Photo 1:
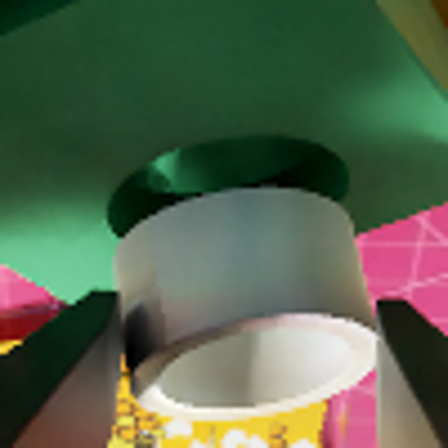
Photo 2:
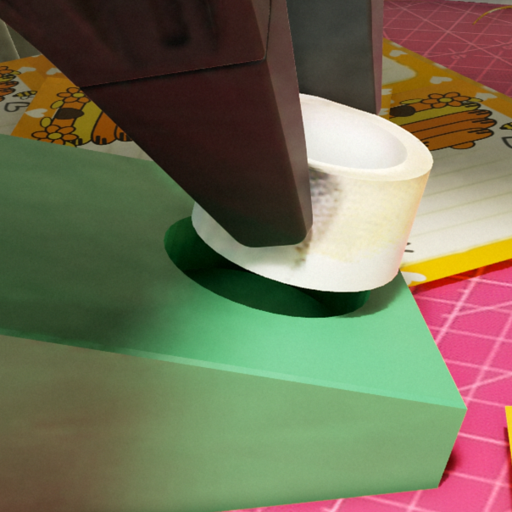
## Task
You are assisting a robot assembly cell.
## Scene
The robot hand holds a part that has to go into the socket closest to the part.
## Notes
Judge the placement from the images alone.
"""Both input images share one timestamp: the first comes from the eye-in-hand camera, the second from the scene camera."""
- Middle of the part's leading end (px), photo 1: [232, 249]
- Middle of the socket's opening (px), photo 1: [228, 200]
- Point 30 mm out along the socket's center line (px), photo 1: [265, 399]
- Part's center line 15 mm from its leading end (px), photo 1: [250, 346]
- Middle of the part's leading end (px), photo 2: [295, 237]
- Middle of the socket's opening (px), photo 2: [267, 262]
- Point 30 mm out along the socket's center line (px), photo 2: [315, 94]
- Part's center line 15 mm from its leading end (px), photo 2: [318, 154]
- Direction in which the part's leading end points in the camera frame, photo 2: [-0.20, 0.89, 0.41]
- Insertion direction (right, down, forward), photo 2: [-0.21, 0.89, 0.41]
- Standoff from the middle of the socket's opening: 0.006 m
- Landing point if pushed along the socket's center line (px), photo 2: [285, 270]
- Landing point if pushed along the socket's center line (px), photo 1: [225, 212]
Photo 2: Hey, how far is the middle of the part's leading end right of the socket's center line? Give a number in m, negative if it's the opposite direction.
0.003
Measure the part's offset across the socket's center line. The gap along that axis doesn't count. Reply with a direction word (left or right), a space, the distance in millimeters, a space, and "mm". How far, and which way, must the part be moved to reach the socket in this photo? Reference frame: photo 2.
left 3 mm
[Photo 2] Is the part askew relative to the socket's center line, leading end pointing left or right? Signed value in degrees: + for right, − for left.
1
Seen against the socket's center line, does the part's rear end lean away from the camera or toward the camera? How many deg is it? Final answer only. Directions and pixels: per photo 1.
Toward, 1°
